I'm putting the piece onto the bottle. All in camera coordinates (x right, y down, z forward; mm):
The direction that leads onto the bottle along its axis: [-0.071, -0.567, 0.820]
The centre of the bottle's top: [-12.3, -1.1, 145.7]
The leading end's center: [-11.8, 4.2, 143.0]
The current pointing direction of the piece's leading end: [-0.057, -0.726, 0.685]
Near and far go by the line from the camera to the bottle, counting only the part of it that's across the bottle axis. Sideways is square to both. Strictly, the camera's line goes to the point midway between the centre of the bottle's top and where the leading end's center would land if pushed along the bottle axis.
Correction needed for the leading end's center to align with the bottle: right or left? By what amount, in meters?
left, 0.0003 m
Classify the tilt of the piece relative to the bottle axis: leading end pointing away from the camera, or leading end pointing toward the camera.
toward
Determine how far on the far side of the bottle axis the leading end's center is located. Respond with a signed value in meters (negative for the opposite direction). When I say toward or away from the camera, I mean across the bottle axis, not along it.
+0.0028
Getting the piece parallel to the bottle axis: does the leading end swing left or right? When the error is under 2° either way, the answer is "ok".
ok
